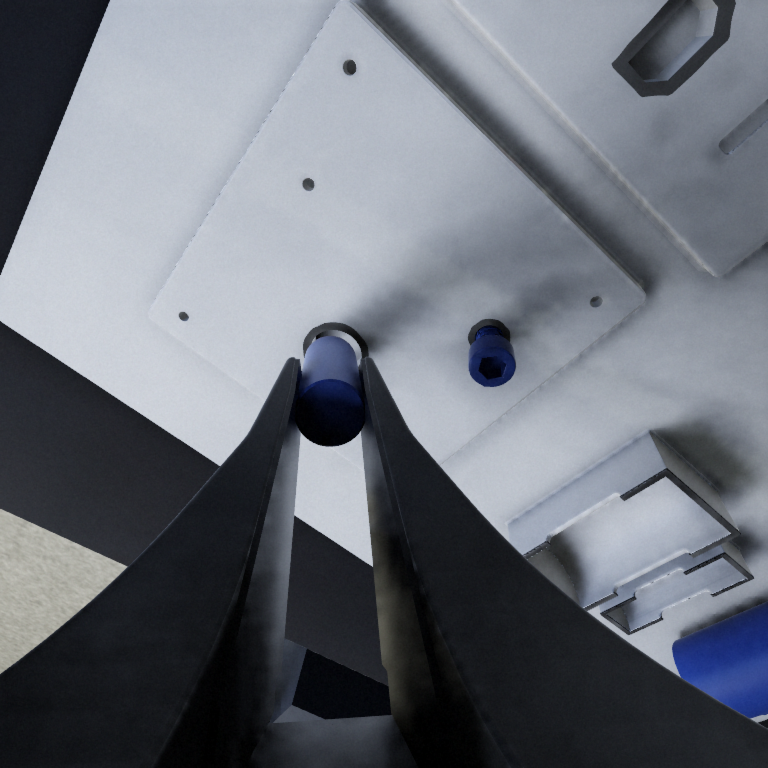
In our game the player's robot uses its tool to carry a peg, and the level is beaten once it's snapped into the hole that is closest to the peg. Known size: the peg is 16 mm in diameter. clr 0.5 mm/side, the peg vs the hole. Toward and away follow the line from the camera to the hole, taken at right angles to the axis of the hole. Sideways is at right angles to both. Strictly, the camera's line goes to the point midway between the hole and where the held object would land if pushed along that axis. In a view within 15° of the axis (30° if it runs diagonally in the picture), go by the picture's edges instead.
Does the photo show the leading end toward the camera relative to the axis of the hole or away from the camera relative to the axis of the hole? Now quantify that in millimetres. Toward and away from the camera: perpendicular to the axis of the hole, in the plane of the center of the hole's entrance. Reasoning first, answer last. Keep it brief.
Leading end at (330, 360), hole at (335, 353)
Gap along the axis ≈ 7.6 mm
Pushed straight in, it lands at (335, 349)
Its miss has a component of 3.9 px toward the camera
Scale that way ≈ 2.65 px/mm
Offset = 3.9 / 2.65 = 1.5 mm
=> toward, 1.5 mm
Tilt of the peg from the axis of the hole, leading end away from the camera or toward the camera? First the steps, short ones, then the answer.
Leading end at (330, 360)
30 mm back along its center line: (330, 389)
If it were straight, that would be at (305, 416)
The difference has a component of 30.4 px toward the camera
At about 3.09 px/mm, that's 30.4 / 3.09 = 9.8 mm
Its tail end leans asin(9.8 / 30) = 19° that way, so its leading end points away from the camera
=> away
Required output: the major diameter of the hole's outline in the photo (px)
53 px
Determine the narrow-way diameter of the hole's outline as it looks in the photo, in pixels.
45 px
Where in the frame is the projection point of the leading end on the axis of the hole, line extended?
(330, 365)
